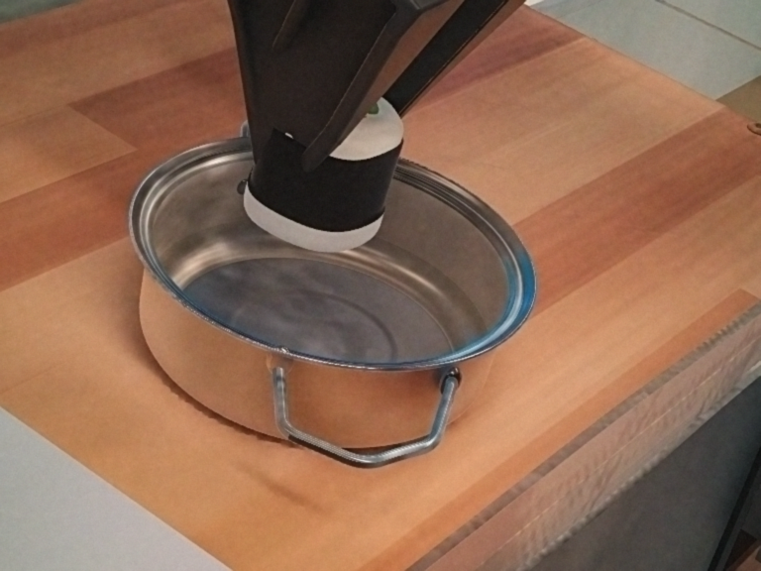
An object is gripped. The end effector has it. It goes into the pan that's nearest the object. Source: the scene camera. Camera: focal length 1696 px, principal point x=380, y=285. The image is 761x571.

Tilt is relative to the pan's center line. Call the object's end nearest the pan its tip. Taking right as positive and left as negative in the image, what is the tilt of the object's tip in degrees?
-3°
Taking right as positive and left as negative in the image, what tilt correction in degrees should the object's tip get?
3°
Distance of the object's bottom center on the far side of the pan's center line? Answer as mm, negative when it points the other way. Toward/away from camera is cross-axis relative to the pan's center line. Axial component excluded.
4.8
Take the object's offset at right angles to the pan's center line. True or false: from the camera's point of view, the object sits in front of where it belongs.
False
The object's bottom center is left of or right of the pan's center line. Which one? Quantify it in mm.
7.4 mm left
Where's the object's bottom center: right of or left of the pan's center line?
left
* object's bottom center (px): x=310, y=213
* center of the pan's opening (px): x=336, y=241
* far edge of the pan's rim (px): x=356, y=146
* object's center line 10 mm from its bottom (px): x=320, y=178
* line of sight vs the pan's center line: 58°
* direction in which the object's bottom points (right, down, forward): [-0.25, 0.80, 0.54]
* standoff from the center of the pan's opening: 3.0 mm
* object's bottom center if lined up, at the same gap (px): x=338, y=230
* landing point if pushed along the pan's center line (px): x=308, y=224
